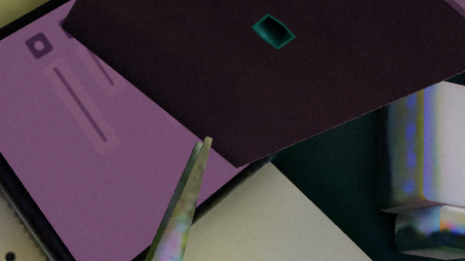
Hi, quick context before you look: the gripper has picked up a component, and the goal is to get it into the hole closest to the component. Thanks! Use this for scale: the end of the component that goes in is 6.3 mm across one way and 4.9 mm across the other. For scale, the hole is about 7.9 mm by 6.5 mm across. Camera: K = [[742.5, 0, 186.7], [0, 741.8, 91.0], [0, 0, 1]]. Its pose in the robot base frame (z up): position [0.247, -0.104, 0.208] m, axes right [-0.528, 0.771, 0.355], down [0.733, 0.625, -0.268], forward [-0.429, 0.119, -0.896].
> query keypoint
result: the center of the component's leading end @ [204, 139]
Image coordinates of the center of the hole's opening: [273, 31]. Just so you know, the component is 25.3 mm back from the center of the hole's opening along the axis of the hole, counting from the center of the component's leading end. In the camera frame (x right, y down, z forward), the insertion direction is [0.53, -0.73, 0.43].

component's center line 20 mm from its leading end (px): [172, 232]
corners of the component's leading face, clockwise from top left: [195, 141], [206, 135], [213, 138], [202, 143]
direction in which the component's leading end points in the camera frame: [0.32, -0.88, 0.35]
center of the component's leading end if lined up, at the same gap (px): [210, 123]
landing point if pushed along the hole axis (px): [264, 51]
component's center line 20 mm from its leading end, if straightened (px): [150, 218]
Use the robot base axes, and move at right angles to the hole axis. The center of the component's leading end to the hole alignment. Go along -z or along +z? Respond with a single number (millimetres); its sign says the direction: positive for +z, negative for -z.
8.0
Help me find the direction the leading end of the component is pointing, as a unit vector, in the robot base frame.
[-0.96, -0.26, 0.03]
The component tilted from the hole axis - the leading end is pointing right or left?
left
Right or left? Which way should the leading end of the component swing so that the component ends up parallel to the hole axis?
right
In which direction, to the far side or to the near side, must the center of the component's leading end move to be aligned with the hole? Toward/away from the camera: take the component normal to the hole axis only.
near side
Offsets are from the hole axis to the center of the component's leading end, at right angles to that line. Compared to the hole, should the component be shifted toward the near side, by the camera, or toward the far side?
Toward the near side, 8.3 mm.
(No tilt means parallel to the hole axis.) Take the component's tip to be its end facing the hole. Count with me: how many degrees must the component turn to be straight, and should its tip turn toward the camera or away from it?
4.8 degrees, away from the camera.
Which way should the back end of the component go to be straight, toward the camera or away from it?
Toward the camera, by 4.8°.
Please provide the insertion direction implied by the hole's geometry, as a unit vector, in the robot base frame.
[-1.00, 0.00, 0.00]
